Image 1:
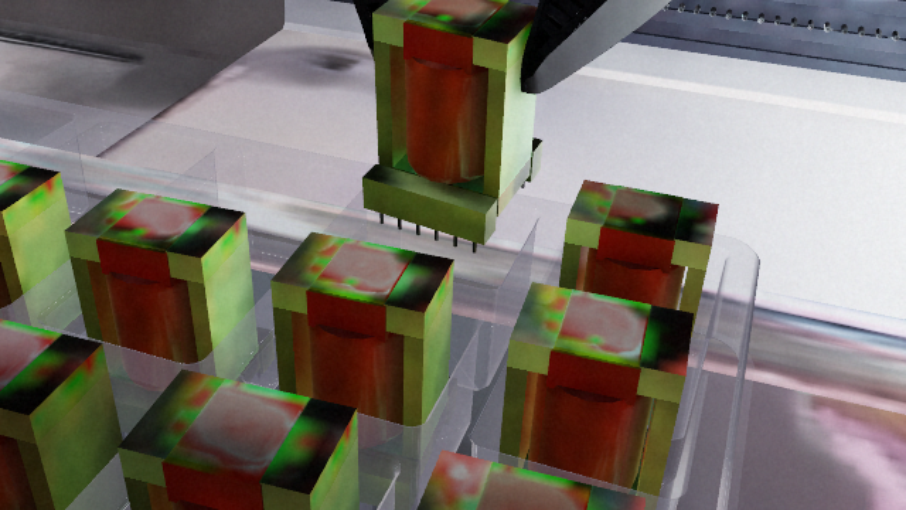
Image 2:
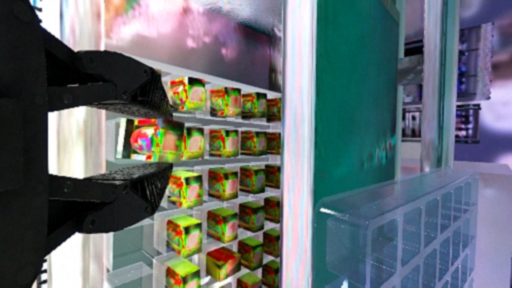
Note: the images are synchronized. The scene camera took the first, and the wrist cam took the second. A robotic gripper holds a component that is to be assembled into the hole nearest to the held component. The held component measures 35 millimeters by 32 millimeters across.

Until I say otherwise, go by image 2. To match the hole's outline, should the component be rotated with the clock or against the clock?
against
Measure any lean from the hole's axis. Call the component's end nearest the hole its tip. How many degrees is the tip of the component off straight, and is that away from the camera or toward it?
6°, toward the camera
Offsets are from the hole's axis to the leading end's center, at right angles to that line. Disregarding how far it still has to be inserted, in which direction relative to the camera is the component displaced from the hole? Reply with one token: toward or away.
toward
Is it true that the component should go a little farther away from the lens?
Yes
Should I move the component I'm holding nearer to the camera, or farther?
I should move it farther.
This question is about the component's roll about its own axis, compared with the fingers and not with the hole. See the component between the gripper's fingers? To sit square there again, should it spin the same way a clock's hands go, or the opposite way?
It should spin the opposite way to a clock's hands, by 7°.
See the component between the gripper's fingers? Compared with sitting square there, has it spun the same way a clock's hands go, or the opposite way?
It has spun the same way as a clock's hands, by 7°.
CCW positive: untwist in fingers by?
+7°
